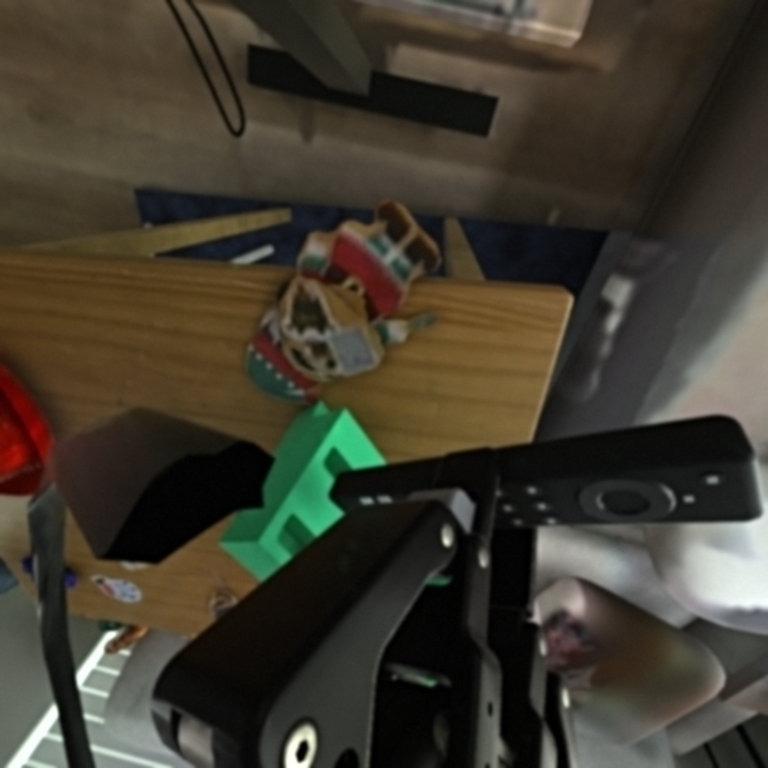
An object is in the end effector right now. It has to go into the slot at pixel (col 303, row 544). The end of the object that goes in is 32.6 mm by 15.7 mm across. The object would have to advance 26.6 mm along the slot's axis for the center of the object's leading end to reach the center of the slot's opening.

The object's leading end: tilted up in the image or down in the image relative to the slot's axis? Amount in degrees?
Up, 0.5°

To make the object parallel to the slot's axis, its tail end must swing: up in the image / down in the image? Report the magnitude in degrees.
Up, 0.5°

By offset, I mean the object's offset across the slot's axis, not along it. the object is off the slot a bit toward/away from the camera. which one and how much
away, 5.9 mm

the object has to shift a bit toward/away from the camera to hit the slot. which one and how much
toward, 5.9 mm

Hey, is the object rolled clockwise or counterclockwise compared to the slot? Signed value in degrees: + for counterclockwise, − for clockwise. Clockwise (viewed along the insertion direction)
5.5

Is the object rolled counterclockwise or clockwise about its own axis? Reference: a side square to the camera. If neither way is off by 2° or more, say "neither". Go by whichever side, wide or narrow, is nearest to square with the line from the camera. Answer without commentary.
Clockwise

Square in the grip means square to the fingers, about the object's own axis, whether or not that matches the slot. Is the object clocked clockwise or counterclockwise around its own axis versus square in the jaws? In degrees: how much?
Counterclockwise, 6.3°

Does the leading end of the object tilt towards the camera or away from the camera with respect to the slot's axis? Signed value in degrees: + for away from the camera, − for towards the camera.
0.5
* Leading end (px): (347, 501)
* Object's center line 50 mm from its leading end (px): (432, 494)
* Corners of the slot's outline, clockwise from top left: (292, 511), (328, 549), (314, 578), (274, 539)
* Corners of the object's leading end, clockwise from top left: (335, 471), (369, 504), (359, 530), (323, 497)
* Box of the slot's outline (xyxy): [274, 511, 328, 578]
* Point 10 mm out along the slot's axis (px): (316, 544)
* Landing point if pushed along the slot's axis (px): (312, 504)
